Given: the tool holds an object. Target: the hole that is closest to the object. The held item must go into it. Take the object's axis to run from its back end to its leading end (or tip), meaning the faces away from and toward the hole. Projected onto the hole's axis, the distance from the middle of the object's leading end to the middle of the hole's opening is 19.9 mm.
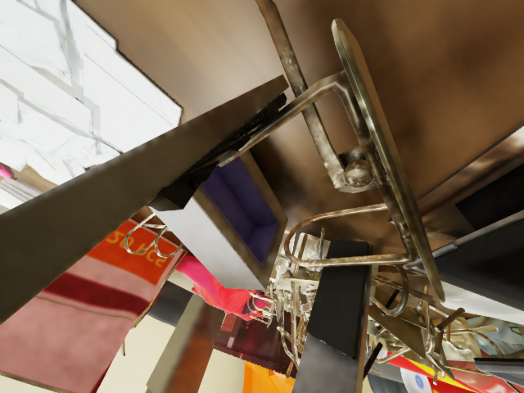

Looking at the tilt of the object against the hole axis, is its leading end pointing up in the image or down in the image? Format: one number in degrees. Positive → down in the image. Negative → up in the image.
-0.1

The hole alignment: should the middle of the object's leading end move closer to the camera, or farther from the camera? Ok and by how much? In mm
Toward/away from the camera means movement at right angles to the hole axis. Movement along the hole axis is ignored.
farther, 10.6 mm

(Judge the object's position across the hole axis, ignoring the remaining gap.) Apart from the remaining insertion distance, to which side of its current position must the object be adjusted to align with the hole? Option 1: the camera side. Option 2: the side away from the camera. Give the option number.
2

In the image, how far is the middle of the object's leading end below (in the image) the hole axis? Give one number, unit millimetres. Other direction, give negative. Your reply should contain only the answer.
0.4

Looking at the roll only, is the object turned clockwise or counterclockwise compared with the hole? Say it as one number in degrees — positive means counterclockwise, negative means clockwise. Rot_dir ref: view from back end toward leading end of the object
-0.7

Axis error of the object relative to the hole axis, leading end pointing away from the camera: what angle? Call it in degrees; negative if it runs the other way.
11.7

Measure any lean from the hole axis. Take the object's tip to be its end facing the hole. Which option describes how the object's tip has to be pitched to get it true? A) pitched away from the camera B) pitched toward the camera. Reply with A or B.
B

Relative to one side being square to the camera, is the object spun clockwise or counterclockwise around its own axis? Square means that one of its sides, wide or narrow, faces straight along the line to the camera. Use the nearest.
counterclockwise

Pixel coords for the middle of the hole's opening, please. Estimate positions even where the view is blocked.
(247, 205)

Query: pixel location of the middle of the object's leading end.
(260, 202)

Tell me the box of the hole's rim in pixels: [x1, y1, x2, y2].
[196, 152, 277, 264]

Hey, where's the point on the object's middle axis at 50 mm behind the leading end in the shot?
(331, 179)

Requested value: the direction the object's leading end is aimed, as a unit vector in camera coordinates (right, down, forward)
[-0.68, 0.24, 0.69]

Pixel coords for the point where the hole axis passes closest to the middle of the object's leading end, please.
(267, 199)

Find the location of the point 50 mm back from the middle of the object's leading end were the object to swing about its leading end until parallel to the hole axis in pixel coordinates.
(336, 178)

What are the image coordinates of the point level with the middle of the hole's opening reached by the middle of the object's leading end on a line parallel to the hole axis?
(239, 208)
